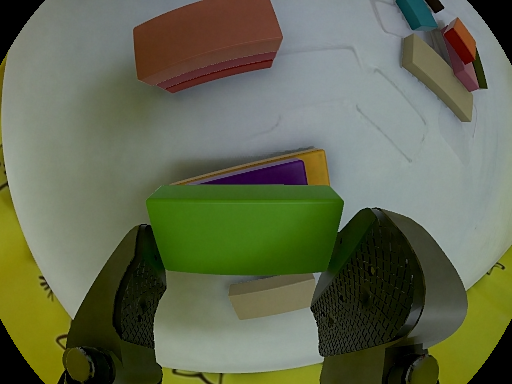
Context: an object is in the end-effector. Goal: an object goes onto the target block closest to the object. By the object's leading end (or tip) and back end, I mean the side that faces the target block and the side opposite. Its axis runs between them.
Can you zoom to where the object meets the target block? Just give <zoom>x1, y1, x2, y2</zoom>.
<zoom>130, 80, 390, 340</zoom>
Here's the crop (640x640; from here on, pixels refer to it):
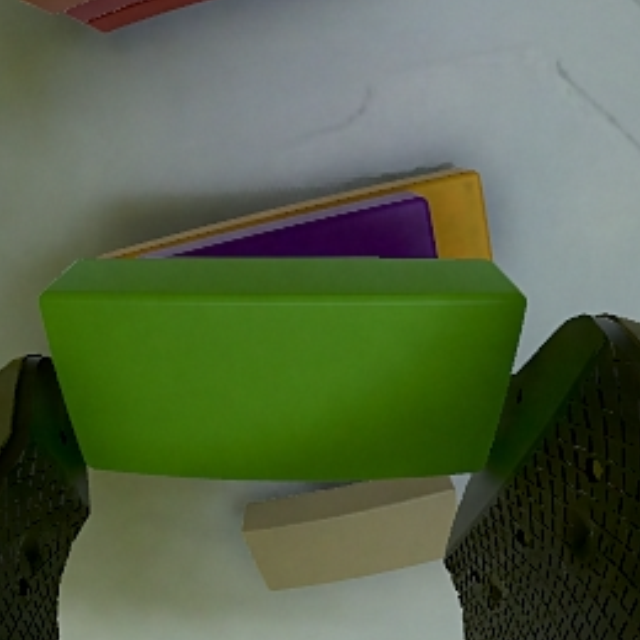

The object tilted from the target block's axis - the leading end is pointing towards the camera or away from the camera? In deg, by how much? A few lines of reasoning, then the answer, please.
If it were straight, the object would be seen about 24° from end-on
It's seen about 32° from end-on
Its back end leans 32 - 24 = 8° away from the camera, so its leading end points towards the camera
Final answer: towards, 8 deg

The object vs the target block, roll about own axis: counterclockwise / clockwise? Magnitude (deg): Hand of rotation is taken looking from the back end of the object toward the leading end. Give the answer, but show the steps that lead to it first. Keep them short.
Across its leading end, its midline runs from [92, 345] to [479, 347]
Matched to the target block, that would run from [105, 382] to [481, 306]
So it's rolled about 13° clockwise
Final answer: clockwise, 13 deg

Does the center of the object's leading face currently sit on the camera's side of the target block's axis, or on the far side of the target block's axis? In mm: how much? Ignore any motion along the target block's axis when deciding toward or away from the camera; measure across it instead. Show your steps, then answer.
Leading end at [282, 350], target block at [285, 309]
Gap along the axis ≈ 19.5 mm
Pushed straight on, it lands at [286, 306]
Its miss has a component of 2.5 px towards the camera
Scale that way ≈ 5.13 px/mm
Offset = 2.5 / 5.13 = 0.5 mm
Final answer: camera's side, 0.5 mm
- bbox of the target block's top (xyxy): [112, 193, 453, 406]
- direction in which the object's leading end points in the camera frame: [-0.01, -0.39, 0.92]
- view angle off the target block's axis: 19 deg
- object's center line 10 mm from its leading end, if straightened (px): [280, 382]
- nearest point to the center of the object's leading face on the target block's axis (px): [282, 353]
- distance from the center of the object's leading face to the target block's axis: 0.5 mm
